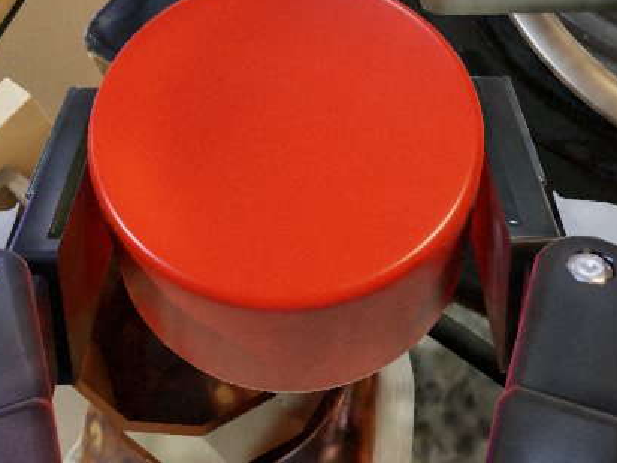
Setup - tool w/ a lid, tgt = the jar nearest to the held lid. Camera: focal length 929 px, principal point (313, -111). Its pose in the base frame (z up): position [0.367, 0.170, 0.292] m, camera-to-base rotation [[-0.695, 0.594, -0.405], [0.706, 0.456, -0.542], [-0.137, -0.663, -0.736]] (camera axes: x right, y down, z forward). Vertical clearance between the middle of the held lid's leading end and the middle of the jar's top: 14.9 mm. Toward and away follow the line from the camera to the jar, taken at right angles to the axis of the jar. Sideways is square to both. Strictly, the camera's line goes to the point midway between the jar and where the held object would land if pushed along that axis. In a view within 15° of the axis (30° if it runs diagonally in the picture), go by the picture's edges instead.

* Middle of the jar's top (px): (189, 275)
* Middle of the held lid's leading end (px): (291, 214)
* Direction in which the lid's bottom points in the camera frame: [0.01, 0.73, 0.68]
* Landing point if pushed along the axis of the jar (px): (305, 249)
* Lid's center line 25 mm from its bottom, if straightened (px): (264, 141)

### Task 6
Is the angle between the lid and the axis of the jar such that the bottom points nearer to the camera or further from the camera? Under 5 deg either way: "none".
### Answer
none

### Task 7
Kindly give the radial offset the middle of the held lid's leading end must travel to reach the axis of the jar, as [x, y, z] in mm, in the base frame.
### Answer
[16.5, -11.8, 0.0]

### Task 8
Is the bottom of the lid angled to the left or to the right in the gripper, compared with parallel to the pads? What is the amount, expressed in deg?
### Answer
Right, 0.2 deg

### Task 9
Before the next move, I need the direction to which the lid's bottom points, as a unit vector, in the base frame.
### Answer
[0.15, -0.03, -0.99]

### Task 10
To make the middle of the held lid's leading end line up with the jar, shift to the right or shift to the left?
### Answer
Left

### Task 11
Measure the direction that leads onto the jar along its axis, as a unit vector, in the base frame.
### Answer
[0.00, 0.00, -1.00]
